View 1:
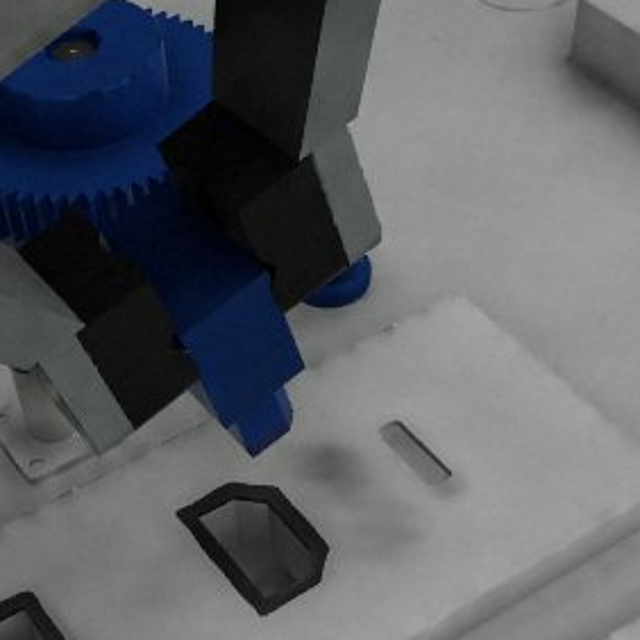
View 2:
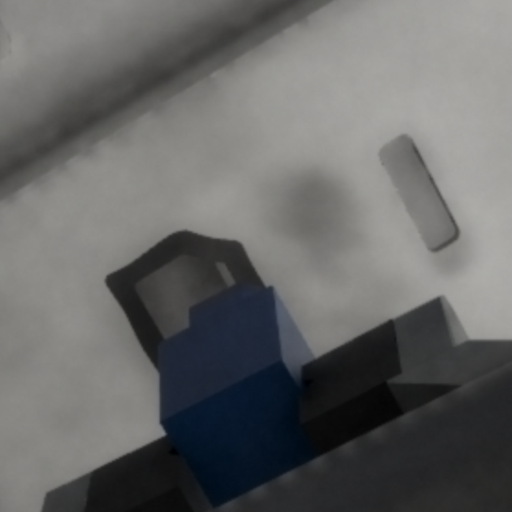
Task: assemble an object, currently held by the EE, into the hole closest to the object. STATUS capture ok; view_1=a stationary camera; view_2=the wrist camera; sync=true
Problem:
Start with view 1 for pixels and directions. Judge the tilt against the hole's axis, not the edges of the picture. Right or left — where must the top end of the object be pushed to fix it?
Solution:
It must be pushed to the right.
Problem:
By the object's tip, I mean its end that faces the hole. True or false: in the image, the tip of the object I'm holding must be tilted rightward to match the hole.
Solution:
False
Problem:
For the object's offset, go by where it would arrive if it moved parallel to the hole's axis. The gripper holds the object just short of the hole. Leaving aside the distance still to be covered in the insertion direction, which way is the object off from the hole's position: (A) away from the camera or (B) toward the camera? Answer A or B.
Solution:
A
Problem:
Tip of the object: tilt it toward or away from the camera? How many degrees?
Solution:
Toward, 6°
